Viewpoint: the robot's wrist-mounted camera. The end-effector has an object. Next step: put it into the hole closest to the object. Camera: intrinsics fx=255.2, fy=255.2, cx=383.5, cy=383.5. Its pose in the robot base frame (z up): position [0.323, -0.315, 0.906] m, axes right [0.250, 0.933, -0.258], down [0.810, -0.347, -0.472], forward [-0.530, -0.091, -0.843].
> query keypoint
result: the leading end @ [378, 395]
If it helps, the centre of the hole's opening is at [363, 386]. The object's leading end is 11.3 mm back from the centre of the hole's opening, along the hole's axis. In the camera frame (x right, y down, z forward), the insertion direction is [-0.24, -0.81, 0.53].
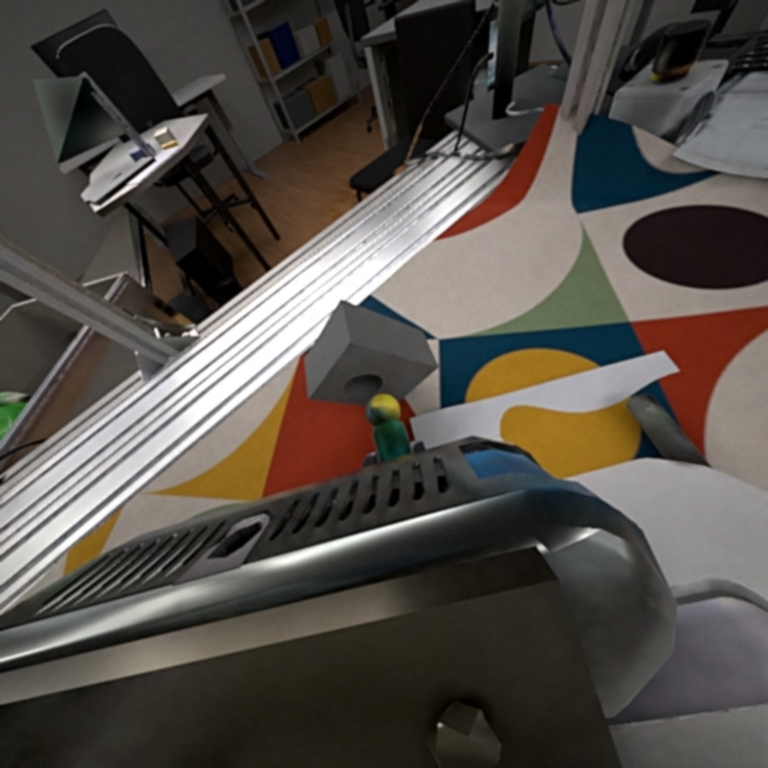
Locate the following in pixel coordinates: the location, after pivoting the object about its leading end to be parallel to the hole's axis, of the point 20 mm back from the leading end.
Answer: [384, 418]

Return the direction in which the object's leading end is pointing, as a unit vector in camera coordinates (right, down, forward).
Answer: [-0.28, -0.91, 0.31]

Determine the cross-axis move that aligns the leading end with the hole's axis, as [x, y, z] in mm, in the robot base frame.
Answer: [-0.1, -8.9, 1.6]

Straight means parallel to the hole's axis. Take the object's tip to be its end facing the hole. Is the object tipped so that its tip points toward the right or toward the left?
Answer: Its tip points toward the left.

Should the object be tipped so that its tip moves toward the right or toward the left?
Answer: Its tip should move toward the right.

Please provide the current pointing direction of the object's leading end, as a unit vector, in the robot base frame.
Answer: [-0.97, 0.02, 0.24]

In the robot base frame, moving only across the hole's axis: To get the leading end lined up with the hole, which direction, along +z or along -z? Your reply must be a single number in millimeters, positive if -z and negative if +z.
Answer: -2

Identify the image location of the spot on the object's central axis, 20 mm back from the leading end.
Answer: [385, 420]

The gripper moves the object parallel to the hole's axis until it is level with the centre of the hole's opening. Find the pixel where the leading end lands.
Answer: [374, 383]

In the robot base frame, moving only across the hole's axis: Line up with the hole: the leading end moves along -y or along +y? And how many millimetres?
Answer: 9 mm -y

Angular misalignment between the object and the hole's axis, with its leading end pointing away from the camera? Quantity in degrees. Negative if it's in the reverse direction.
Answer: -14
